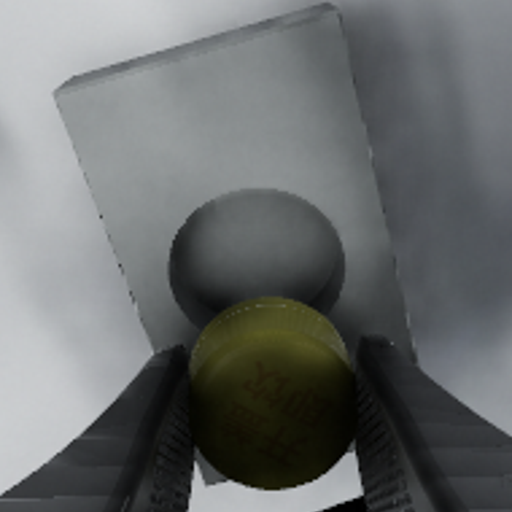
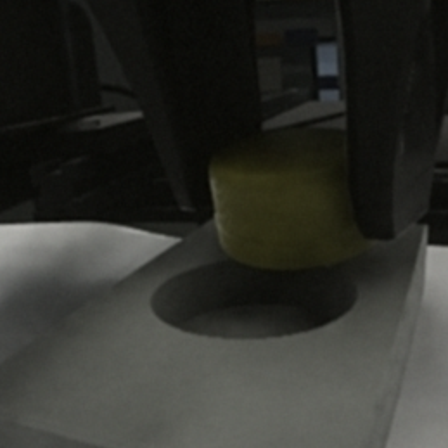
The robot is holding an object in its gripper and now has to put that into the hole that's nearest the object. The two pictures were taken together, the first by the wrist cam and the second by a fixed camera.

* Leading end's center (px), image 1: (269, 371)
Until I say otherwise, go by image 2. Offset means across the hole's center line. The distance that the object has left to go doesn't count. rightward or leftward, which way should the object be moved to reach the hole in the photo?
leftward
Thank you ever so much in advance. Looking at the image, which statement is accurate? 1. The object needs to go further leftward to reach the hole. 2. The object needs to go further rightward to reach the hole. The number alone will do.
1
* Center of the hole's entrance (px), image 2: (253, 291)
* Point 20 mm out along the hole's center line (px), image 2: (246, 172)
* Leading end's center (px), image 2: (301, 230)
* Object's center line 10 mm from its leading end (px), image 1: (272, 397)
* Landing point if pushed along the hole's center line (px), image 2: (302, 256)
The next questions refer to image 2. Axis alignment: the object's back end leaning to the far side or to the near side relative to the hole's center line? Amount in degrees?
8° to the near side
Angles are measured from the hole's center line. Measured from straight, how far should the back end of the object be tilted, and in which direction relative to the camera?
8°, away from the camera
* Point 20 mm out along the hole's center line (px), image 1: (261, 327)
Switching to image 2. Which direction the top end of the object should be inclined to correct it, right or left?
It should be inclined to the right.
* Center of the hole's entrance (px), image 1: (256, 271)
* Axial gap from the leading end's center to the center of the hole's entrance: 5.2 mm
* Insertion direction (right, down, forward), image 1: [-0.02, -0.34, 0.94]
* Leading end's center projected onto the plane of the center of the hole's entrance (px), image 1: (267, 356)
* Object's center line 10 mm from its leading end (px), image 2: (295, 181)
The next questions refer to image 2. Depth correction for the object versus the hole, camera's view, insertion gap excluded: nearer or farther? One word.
nearer
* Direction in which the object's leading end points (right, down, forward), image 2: [0.20, 0.83, 0.52]
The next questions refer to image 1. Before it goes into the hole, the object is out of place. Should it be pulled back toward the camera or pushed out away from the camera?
Pulled back
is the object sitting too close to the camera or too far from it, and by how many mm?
too far from the camera, 19.5 mm
